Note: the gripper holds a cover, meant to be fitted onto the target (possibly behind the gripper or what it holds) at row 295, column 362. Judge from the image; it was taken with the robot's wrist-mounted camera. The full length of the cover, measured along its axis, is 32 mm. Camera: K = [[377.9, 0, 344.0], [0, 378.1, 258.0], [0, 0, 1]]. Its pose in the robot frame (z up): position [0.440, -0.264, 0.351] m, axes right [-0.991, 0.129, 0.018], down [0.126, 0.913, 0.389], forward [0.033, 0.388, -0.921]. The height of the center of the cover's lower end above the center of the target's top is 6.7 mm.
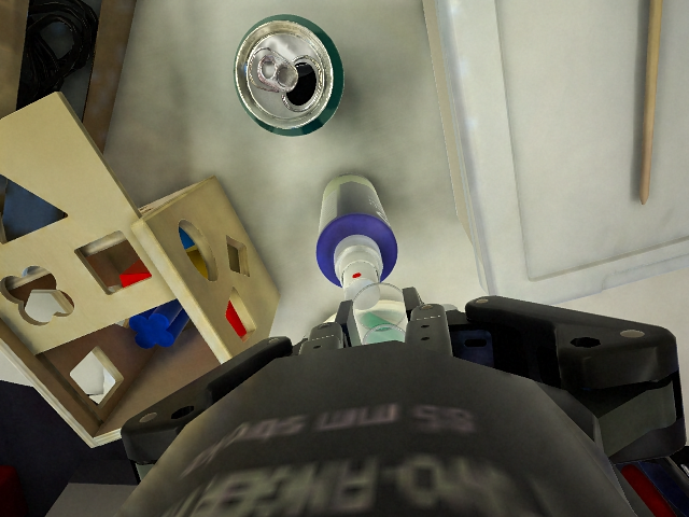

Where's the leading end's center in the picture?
(380, 307)
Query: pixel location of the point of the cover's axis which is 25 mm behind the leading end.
(384, 336)
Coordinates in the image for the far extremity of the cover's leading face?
(383, 330)
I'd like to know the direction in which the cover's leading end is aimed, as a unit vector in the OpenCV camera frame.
[0.01, -0.36, 0.93]
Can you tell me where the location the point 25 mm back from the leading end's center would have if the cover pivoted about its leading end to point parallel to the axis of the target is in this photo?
(386, 338)
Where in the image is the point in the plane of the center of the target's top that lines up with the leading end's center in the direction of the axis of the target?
(378, 300)
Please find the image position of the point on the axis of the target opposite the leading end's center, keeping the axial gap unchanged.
(363, 302)
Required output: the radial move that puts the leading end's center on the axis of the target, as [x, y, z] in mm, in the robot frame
[7.5, -3.8, 0.0]
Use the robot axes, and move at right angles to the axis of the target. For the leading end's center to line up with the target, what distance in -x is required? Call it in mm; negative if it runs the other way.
-7.5
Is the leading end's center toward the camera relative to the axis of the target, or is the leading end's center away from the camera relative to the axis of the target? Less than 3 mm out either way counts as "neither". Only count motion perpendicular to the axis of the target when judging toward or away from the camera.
away
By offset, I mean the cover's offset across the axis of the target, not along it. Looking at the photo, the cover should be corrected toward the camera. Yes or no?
Yes
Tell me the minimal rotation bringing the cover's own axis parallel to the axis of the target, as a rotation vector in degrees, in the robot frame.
[-2, -2, 0]
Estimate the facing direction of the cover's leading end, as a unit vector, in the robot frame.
[-0.03, 0.03, -1.00]
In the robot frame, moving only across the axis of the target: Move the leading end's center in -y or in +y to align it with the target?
-y
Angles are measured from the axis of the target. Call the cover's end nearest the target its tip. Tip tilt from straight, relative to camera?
2° away from the camera.
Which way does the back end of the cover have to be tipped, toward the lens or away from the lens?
Away from the lens
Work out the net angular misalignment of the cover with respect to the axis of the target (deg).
2°
